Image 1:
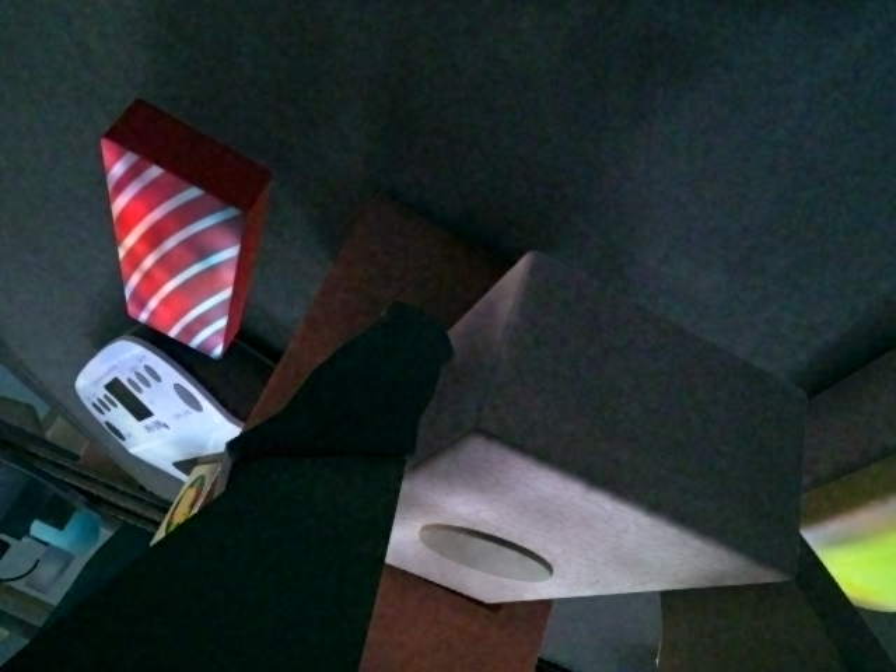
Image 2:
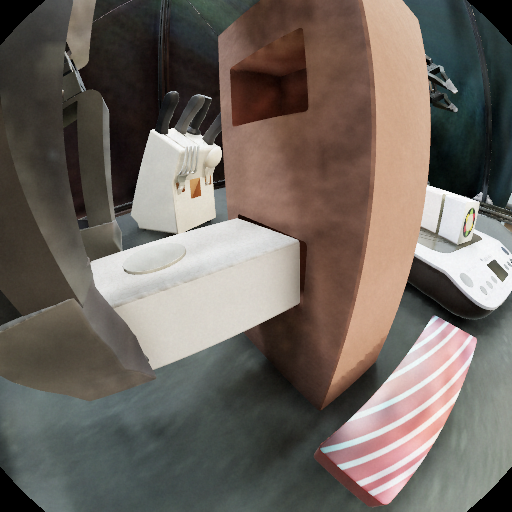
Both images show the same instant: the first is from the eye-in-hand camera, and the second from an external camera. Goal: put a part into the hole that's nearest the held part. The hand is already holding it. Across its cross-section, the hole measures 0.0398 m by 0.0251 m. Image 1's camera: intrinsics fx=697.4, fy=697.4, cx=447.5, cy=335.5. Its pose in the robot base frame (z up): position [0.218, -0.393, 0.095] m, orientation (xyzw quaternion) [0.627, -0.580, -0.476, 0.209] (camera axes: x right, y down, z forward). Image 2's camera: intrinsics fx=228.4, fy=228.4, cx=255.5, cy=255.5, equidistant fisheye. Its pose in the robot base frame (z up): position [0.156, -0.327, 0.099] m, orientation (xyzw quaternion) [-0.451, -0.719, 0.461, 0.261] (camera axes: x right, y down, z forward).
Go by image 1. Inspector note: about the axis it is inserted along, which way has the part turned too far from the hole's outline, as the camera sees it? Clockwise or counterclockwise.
counterclockwise
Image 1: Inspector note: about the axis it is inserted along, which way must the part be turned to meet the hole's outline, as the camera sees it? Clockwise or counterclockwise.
clockwise
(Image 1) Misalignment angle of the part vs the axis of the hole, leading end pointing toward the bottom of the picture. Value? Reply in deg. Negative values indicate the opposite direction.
1
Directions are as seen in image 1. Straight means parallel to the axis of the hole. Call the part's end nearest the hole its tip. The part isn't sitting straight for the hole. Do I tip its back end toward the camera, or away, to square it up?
Toward
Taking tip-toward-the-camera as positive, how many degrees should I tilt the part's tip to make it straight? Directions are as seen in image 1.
-2 degrees
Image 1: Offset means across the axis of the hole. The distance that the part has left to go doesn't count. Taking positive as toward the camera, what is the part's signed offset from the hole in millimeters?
+3 mm
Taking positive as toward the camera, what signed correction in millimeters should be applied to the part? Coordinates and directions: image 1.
-3 mm
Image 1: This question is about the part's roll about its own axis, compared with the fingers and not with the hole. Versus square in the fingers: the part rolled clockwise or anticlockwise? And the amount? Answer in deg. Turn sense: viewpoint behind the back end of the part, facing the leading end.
0°
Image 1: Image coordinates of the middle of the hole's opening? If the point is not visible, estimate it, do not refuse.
(430, 507)
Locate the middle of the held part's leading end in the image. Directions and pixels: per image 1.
(420, 513)
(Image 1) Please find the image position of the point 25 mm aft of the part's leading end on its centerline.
(473, 490)
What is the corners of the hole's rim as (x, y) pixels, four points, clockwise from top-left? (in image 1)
(364, 403), (537, 492), (498, 615), (307, 525)
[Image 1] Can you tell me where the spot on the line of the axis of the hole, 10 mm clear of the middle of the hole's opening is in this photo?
(448, 500)
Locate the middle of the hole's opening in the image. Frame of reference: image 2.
(266, 258)
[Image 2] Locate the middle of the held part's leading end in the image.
(266, 255)
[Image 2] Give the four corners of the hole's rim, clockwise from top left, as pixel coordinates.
(237, 213), (307, 243), (301, 313), (241, 267)
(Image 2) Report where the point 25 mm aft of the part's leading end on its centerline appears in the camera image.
(199, 279)
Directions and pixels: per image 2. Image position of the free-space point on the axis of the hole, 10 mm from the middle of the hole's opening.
(242, 266)
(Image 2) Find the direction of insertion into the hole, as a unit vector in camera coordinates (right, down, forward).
[0.84, -0.27, 0.47]
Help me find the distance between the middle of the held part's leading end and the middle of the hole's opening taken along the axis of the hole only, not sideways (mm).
1 mm
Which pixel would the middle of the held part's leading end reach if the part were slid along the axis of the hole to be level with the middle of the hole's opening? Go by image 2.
(269, 254)
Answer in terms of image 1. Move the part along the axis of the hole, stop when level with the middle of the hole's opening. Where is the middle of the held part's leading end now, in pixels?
(418, 513)
